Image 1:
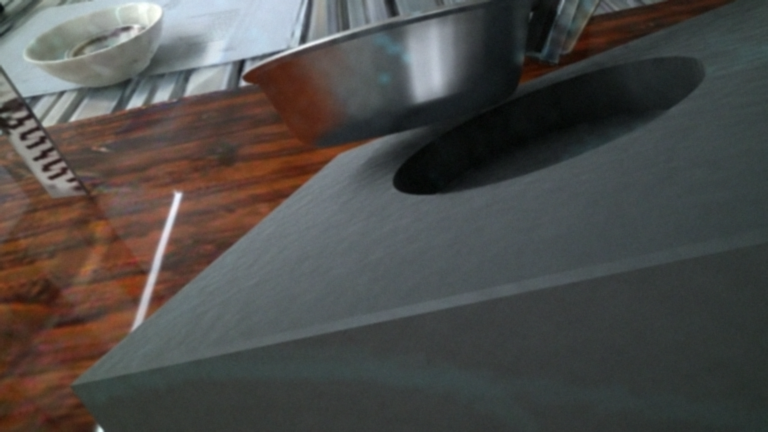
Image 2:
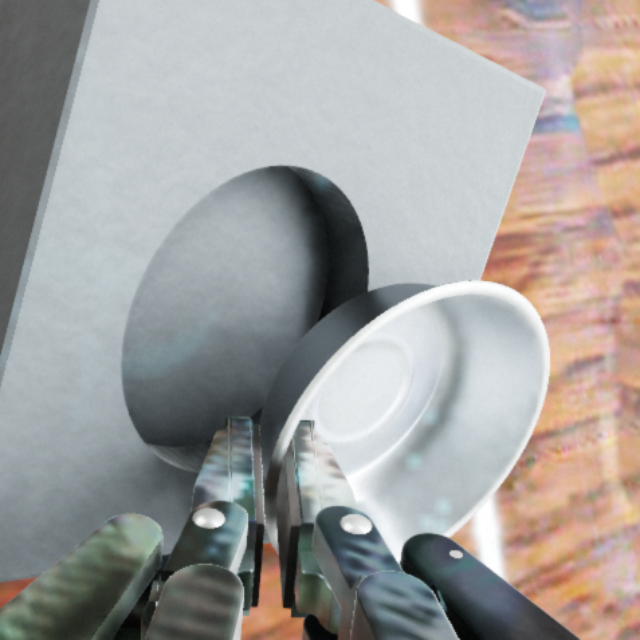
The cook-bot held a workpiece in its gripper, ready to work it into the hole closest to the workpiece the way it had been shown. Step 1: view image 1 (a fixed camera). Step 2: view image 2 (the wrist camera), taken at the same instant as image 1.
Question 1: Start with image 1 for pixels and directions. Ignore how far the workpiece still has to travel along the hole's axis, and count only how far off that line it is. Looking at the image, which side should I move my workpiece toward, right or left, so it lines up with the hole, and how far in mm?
Right, 27 mm
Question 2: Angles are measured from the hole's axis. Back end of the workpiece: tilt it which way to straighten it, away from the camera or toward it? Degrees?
Toward the camera, 7°
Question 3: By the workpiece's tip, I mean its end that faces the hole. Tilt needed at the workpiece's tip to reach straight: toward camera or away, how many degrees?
Away, 7°
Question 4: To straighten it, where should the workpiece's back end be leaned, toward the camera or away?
It should be leaned toward the camera.
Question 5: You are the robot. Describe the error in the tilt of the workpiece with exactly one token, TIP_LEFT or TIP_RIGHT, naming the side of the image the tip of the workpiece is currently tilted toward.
TIP_LEFT
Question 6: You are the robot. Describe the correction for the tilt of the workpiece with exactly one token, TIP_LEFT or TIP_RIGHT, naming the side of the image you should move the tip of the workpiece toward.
TIP_RIGHT
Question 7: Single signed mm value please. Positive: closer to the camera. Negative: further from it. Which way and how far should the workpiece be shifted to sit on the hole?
19
